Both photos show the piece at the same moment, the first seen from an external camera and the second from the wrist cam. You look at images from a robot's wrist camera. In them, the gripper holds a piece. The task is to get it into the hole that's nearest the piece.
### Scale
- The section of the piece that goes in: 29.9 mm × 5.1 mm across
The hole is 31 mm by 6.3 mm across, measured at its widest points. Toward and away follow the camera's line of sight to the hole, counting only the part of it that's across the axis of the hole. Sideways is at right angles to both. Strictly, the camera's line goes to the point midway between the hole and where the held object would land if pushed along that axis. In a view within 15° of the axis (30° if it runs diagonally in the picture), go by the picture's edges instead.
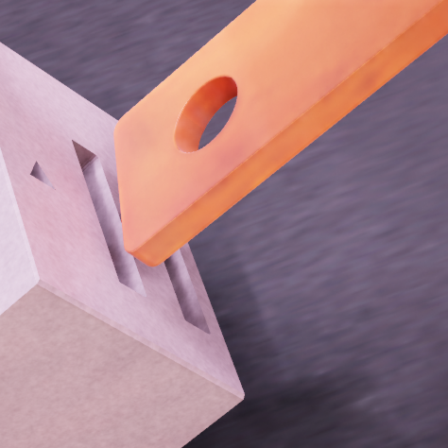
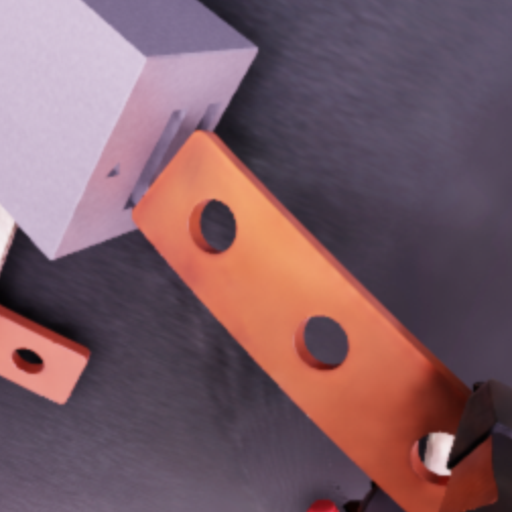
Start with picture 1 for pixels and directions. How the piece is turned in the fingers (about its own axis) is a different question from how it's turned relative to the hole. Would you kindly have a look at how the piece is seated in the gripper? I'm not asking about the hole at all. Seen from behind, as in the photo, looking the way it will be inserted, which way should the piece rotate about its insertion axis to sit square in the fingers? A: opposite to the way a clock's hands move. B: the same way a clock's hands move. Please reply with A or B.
A
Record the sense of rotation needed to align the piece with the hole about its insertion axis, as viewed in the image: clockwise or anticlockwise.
anticlockwise
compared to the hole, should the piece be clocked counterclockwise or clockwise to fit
counterclockwise
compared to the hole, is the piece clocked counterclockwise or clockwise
clockwise
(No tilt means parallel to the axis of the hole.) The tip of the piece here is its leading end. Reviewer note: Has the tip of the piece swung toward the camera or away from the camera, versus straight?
The tip has swung 6° away from the camera.
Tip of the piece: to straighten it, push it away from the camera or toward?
Toward
